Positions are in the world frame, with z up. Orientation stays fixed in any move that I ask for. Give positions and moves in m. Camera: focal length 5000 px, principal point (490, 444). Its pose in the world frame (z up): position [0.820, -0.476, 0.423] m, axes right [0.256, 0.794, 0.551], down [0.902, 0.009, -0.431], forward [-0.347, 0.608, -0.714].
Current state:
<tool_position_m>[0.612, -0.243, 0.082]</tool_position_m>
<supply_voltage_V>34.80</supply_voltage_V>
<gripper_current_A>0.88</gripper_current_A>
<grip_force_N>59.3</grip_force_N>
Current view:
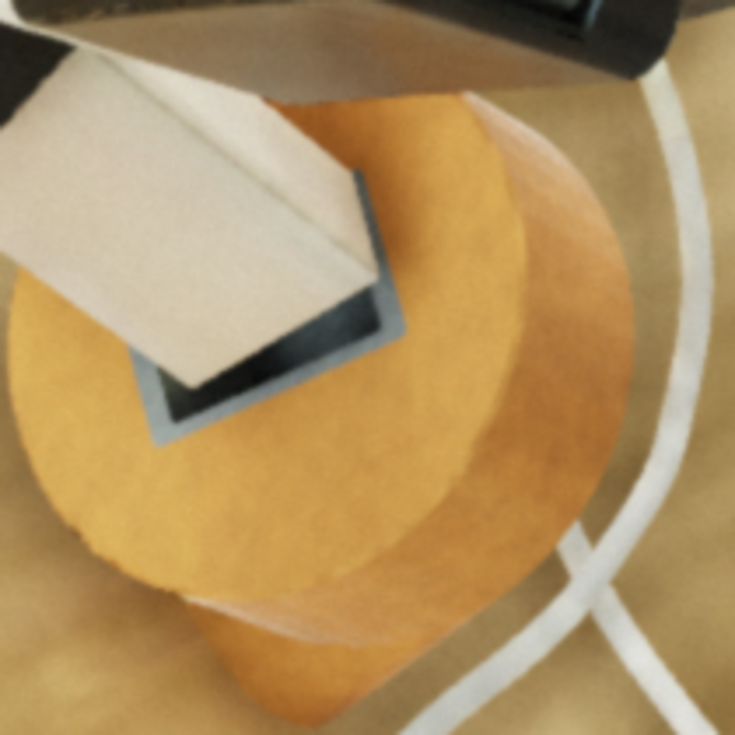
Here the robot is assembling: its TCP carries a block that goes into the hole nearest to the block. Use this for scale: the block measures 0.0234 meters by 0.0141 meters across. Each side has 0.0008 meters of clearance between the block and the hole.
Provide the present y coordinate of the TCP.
-0.243 m
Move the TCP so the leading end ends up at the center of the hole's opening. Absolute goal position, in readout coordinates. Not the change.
[0.611, -0.240, 0.075]
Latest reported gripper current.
0.88 A
